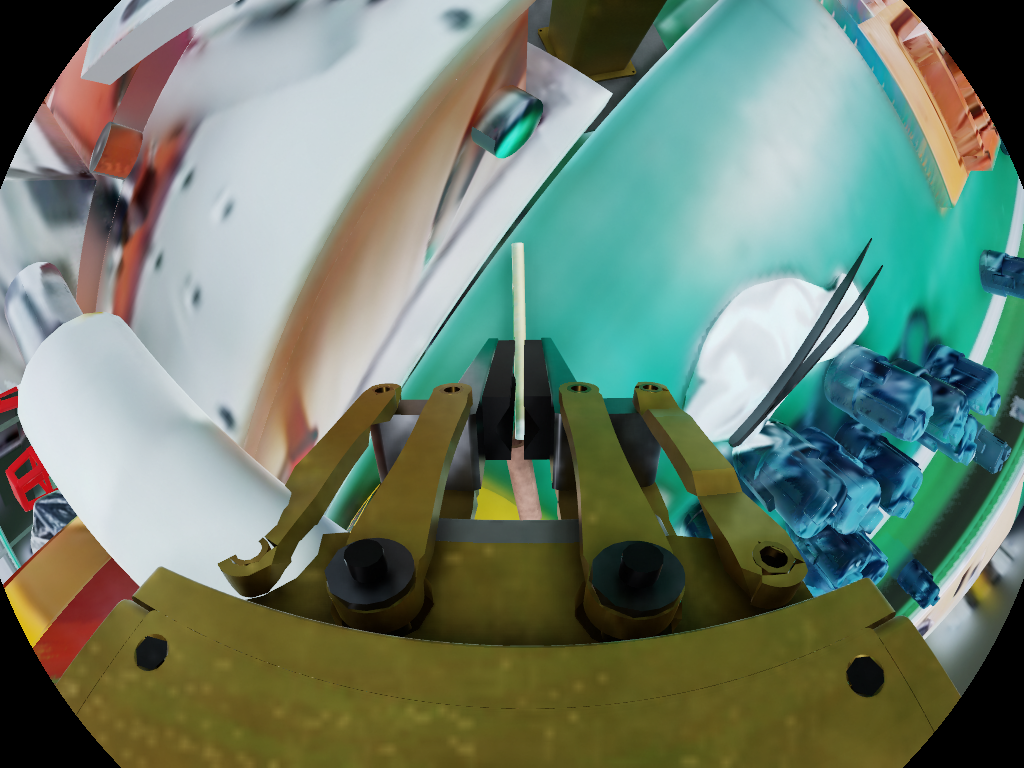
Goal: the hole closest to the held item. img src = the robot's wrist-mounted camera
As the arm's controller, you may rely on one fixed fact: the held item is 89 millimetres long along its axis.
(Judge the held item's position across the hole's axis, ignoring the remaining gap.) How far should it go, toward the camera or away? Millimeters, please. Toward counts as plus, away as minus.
+2 mm
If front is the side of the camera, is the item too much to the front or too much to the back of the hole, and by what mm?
Too much to the back, 2 mm.
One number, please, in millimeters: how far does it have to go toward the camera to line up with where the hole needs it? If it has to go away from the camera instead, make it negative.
+2 mm
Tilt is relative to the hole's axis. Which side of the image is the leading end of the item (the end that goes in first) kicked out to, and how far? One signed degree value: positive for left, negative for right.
9.4°
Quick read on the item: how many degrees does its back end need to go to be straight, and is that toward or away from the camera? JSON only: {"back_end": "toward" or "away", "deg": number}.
{"back_end": "toward", "deg": 6.5}
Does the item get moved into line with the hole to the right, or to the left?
left
